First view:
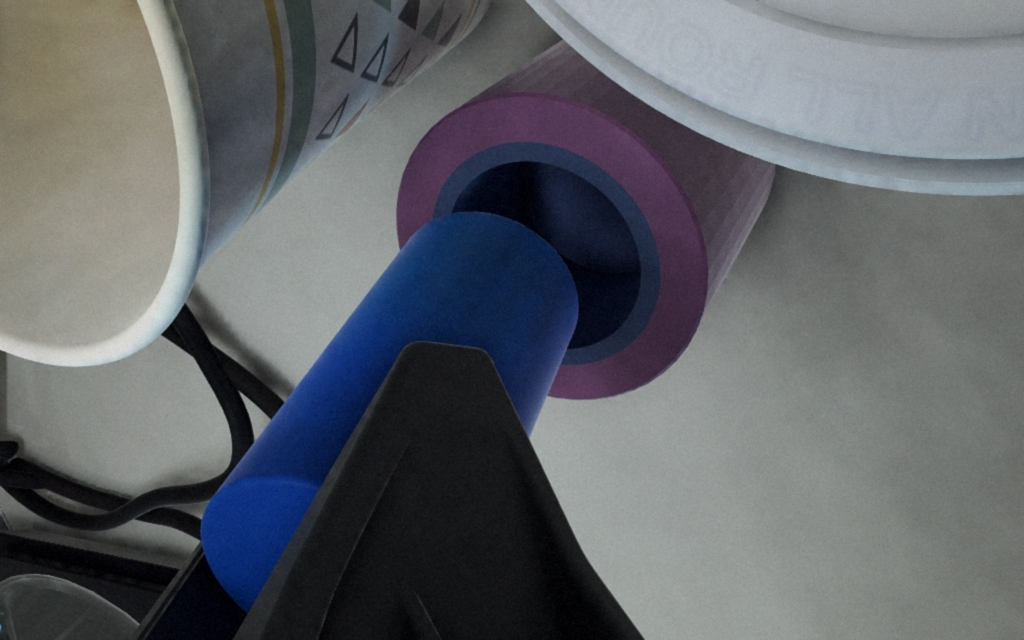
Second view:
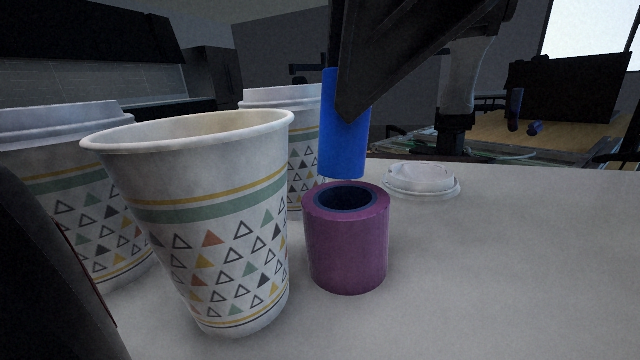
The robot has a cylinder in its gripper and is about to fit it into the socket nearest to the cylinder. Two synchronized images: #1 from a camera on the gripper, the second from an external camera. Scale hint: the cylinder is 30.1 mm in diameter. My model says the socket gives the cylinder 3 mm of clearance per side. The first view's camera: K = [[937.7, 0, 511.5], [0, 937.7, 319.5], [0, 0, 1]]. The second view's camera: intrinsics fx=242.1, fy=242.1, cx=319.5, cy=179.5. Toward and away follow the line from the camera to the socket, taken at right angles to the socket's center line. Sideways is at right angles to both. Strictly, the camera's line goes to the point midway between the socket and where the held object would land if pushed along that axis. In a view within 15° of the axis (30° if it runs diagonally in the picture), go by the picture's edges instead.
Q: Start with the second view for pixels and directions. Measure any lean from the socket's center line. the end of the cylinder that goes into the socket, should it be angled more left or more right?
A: right
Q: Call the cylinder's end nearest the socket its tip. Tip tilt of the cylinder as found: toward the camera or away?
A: As found, the tip is tilted 6° toward the camera.
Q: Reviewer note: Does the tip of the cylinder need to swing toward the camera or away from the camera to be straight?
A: The tip needs to swing 6° away from the camera.
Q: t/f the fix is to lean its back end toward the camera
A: true
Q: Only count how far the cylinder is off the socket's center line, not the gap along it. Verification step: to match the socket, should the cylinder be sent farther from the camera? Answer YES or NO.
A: YES
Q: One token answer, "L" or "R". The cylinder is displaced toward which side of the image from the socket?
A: L
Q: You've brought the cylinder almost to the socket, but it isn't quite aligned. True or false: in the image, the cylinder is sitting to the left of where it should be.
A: True
